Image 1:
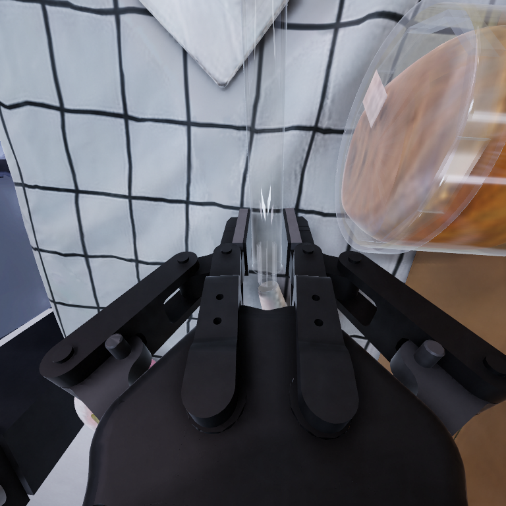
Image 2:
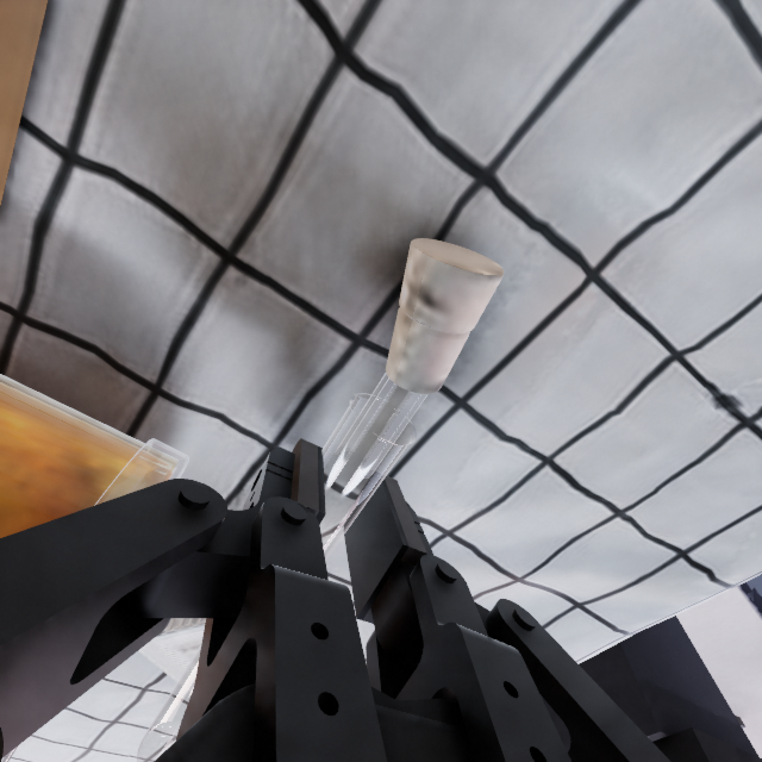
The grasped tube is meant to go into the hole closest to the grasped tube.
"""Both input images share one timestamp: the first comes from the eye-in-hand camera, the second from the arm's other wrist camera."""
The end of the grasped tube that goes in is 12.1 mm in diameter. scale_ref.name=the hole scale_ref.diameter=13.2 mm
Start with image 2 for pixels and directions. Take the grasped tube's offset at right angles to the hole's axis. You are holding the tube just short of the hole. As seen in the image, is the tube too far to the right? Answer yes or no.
No

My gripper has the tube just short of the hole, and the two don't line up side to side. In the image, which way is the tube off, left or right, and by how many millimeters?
Left, 1 mm

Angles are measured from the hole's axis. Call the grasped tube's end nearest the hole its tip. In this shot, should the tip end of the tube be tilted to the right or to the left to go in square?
It should be tilted to the left.

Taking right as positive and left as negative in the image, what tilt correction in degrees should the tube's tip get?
-13°

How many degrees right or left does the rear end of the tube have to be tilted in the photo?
13° right.

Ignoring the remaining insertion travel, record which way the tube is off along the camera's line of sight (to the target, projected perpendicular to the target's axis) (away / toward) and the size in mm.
Away, 2 mm

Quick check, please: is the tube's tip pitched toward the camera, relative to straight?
No
